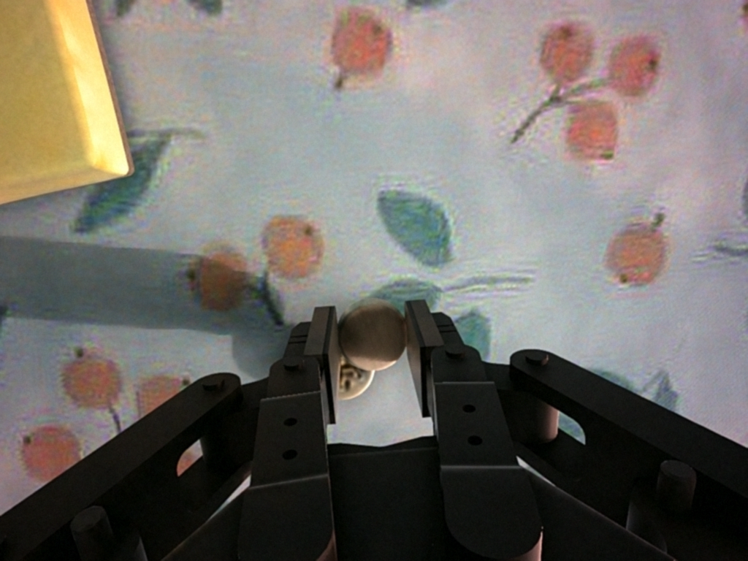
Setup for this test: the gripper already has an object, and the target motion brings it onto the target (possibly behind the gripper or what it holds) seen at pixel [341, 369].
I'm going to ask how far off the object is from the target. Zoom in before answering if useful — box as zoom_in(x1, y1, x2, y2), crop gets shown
zoom_in(220, 210, 490, 480)
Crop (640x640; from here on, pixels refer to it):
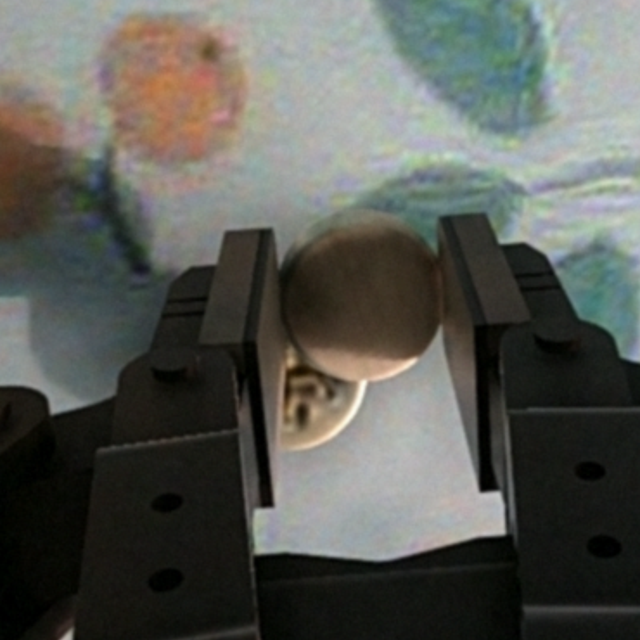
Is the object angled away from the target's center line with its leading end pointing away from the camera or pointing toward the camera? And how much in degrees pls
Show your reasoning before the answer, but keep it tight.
Leading end at [359, 284]
10 mm back along its center line: [361, 304]
If it were straight, that would be at [365, 299]
The difference has a component of 3.4 px away from the camera
At about 6.85 px/mm, that's 3.4 / 6.85 = 0.5 mm
Its back end leans asin(0.5 / 10) = 3° that way, so its leading end points toward the camera
Answer: 3° toward
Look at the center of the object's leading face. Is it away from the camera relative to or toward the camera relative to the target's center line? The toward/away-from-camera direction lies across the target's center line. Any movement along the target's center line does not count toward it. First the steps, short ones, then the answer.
Leading end at [359, 284], target at [289, 378]
Gap along the axis ≈ 2.7 mm
Pushed straight on, it lands at [358, 280]
Its miss has a component of 82.8 px toward the camera
Scale that way ≈ 6.32 px/mm
Offset = 82.8 / 6.32 = 13.1 mm
Answer: toward
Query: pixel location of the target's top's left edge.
[212, 393]
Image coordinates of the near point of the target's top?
[275, 303]
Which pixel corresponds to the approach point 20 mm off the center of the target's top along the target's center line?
[291, 422]
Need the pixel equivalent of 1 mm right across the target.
6.5
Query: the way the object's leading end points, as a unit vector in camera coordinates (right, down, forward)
[-0.02, -0.17, 0.98]
